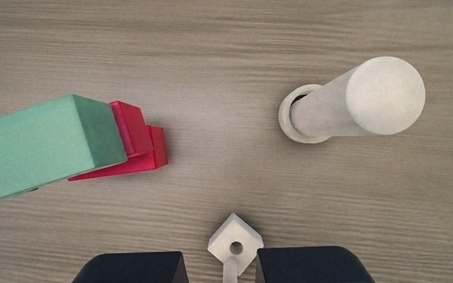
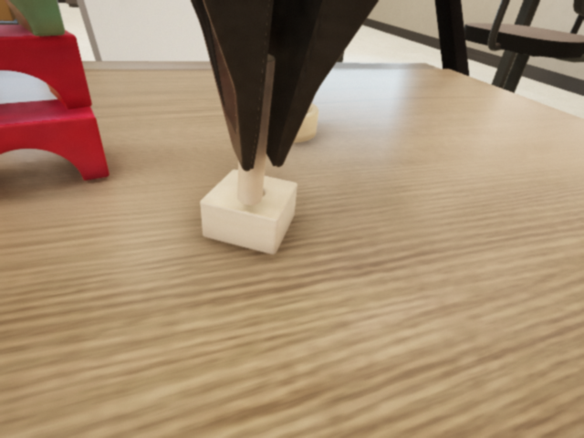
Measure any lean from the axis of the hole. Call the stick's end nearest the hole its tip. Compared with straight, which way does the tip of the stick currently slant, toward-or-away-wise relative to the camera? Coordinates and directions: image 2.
Away from the camera
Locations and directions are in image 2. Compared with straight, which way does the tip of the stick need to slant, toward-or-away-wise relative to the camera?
Toward the camera
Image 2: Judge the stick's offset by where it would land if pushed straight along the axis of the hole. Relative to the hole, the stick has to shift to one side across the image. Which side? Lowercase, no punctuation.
right
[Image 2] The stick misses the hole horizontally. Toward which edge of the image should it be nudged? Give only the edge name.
right
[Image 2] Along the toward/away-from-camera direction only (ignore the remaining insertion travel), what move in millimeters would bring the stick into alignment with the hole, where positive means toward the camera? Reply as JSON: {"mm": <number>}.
{"mm": -10}
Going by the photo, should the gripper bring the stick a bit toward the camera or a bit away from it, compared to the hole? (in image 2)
A bit away from the camera, 10 mm.
